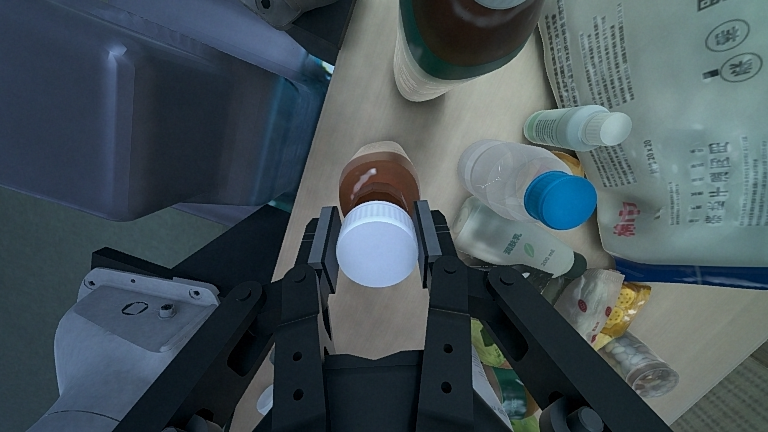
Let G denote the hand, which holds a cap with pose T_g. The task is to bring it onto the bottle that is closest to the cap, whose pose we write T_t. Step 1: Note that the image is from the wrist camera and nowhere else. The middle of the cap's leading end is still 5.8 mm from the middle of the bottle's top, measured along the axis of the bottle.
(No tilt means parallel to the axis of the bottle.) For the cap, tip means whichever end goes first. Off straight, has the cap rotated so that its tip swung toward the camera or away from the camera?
Toward the camera
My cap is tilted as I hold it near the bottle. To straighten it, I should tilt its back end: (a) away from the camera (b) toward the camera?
b
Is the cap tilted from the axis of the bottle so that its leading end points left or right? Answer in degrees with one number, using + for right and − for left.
-1
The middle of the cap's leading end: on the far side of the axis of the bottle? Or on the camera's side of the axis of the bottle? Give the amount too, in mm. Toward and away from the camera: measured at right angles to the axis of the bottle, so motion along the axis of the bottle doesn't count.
Far side, 6.2 mm
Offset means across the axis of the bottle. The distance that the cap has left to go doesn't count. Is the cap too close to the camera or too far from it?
Too far
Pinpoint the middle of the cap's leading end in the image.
(377, 233)
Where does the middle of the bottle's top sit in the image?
(378, 218)
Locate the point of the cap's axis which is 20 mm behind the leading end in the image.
(377, 255)
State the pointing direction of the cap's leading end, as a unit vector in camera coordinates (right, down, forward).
[-0.01, -0.46, 0.89]
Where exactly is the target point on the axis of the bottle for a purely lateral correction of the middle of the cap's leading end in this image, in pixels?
(378, 222)
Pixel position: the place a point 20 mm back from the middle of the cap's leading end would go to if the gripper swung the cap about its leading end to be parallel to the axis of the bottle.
(376, 250)
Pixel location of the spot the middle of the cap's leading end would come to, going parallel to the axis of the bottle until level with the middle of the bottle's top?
(378, 228)
